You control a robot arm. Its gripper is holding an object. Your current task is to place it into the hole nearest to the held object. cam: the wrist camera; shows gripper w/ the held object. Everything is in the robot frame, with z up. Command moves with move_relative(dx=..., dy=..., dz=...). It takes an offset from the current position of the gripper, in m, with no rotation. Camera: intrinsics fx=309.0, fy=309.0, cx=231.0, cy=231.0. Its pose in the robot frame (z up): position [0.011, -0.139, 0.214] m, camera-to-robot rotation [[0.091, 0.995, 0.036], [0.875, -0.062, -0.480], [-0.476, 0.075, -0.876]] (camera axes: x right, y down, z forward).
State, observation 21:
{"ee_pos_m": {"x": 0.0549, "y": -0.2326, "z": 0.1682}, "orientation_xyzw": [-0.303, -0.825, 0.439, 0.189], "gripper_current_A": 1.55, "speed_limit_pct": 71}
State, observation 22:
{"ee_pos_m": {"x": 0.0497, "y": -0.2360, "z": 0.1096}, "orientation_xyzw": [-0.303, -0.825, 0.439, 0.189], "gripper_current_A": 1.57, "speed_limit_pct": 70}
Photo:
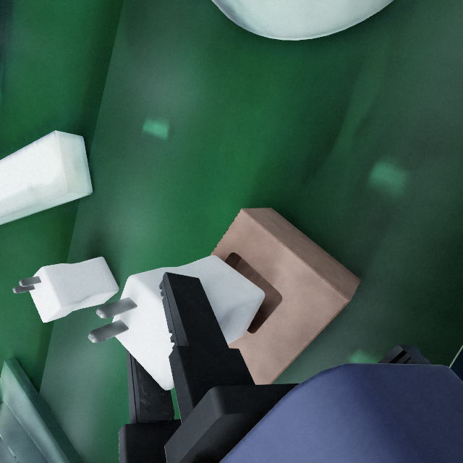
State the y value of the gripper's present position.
-0.2360

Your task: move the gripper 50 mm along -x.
move_relative(dx=-0.0500, dy=0.0000, dz=0.0000)

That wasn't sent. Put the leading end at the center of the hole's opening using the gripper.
move_relative(dx=0.0014, dy=0.0045, dz=-0.0094)

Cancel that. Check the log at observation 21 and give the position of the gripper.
{"x": 0.0549, "y": -0.2326, "z": 0.1682}

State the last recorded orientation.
[-0.303, -0.825, 0.439, 0.189]
